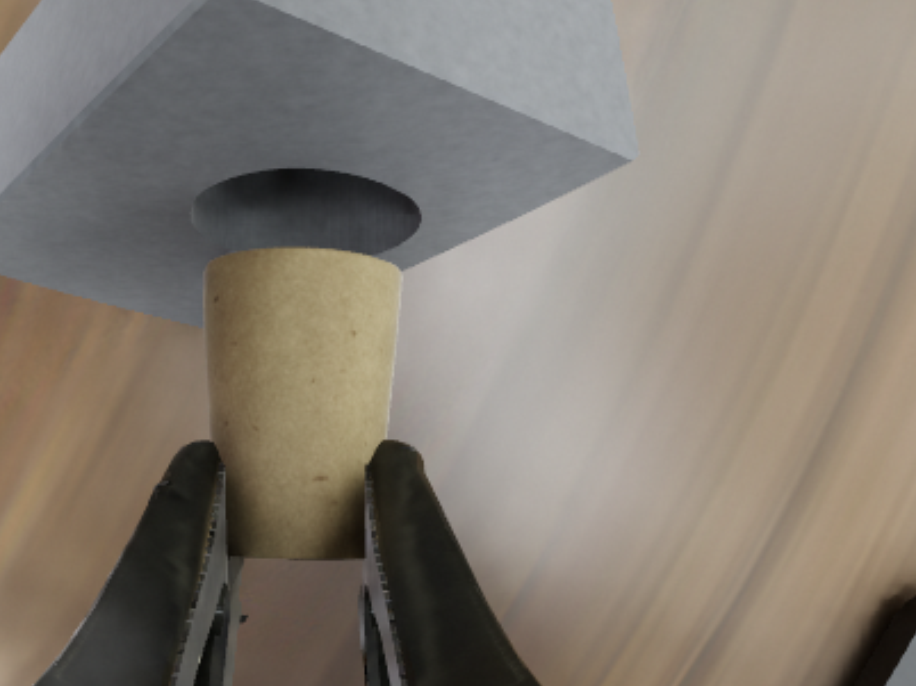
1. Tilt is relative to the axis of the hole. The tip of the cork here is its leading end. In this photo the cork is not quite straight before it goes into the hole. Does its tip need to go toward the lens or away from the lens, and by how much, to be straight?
Away from the lens, 6°

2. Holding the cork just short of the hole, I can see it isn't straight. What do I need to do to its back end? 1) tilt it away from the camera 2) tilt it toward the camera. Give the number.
2

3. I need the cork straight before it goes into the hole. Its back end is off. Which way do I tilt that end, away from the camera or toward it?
Toward the camera.

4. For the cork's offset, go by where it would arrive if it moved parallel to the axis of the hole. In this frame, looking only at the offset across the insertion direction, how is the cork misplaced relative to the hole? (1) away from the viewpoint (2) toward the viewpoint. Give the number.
2

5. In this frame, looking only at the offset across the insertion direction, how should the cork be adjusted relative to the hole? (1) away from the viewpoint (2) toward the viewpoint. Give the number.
1

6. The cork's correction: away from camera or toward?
Away from the camera.
